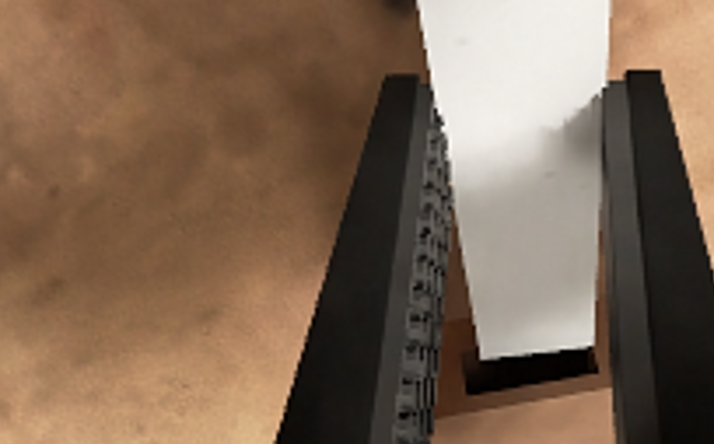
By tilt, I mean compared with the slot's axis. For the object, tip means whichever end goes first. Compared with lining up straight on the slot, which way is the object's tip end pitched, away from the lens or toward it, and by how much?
Away from the lens, 13°
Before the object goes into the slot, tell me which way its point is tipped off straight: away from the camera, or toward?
Away
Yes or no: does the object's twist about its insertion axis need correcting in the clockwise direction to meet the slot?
No
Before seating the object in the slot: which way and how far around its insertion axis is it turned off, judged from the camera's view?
clockwise 4°
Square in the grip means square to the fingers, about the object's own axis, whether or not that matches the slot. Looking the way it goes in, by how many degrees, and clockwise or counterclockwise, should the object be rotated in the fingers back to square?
It should be rotated 7° clockwise back to square.
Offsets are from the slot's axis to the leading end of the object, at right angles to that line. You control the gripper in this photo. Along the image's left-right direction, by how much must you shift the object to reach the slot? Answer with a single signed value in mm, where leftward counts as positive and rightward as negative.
+1.7 mm
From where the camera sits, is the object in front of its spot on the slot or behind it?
behind
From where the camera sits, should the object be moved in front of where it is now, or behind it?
in front
